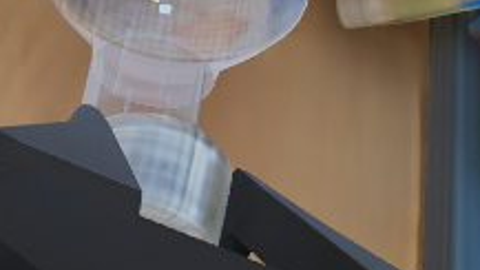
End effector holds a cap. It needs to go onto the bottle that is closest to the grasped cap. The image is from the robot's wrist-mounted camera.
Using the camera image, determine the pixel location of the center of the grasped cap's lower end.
(156, 154)
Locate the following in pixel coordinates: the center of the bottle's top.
(138, 127)
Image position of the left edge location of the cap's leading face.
(85, 139)
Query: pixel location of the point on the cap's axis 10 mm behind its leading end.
(146, 199)
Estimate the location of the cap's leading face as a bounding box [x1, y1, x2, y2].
[85, 109, 227, 195]
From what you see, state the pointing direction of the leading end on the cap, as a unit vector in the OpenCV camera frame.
[0.16, -0.80, 0.58]
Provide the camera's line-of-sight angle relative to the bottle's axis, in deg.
60°
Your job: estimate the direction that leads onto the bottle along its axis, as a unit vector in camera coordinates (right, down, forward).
[0.14, -0.85, 0.50]
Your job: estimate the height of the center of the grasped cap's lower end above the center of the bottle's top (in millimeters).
8.7 mm
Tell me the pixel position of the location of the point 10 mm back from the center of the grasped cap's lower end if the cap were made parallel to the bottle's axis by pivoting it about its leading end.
(147, 201)
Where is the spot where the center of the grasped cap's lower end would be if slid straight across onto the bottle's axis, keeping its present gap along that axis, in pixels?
(130, 165)
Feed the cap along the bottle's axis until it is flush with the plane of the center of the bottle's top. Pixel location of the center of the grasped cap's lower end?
(163, 115)
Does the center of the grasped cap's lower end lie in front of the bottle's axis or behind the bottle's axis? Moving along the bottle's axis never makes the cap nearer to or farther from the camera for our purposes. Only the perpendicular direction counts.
in front
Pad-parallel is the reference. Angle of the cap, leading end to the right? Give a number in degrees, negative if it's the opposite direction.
-1
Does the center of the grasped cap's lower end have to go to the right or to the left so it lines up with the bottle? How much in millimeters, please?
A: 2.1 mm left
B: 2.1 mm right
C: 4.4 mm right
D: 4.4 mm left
D
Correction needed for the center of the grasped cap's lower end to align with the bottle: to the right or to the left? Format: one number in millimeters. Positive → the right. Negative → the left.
-4.4
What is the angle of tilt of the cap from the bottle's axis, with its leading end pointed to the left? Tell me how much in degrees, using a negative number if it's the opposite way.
-2
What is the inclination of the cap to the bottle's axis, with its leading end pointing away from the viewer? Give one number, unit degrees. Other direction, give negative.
5
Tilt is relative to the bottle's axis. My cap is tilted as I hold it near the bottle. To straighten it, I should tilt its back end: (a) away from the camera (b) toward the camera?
a
